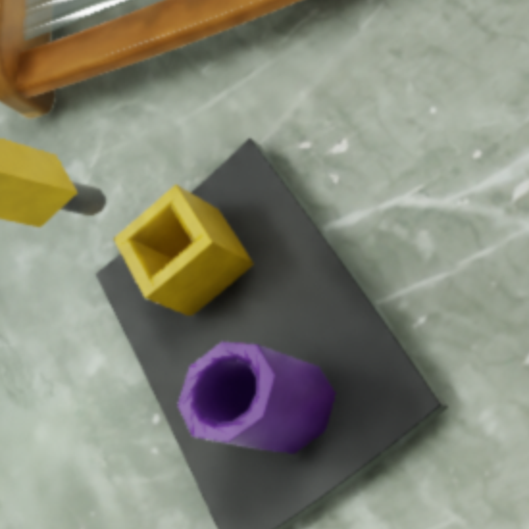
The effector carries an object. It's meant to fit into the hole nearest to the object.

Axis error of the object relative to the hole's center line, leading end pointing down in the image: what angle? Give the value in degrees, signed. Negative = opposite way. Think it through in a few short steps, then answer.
Leading end at x=98, y=203
30 mm back along its center line: x=29, y=186
If it were straight, that would be at x=34, y=169
The difference has a component of 17.7 px down in the image
At about 4.02 px/mm, that's 17.7 / 4.02 = 4.4 mm
Its back end leans asin(4.4 / 30) = 8° that way, so its leading end points up in the image
So: -8

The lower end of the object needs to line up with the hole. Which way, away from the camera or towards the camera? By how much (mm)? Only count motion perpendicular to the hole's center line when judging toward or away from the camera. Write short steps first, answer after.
Leading end at x=98, y=203, hole at x=161, y=240
Gap along the axis ≈ 42.3 mm
Pushed straight in, it lands at x=172, y=241
Its miss has a component of 9.9 px towards the camera
Scale that way ≈ 2.58 px/mm
Offset = 9.9 / 2.58 = 3.8 mm
So: Away, 3.8 mm

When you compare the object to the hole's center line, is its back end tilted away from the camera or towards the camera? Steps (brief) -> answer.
If it were straight, the object would be seen about 39° from end-on
It's seen about 38° from end-on
Its back end leans 39 - 38 = 1° towards the camera, so its leading end points away from the camera
So: Towards

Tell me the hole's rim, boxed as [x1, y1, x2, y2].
[129, 203, 194, 278]

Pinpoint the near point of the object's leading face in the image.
x=106, y=207
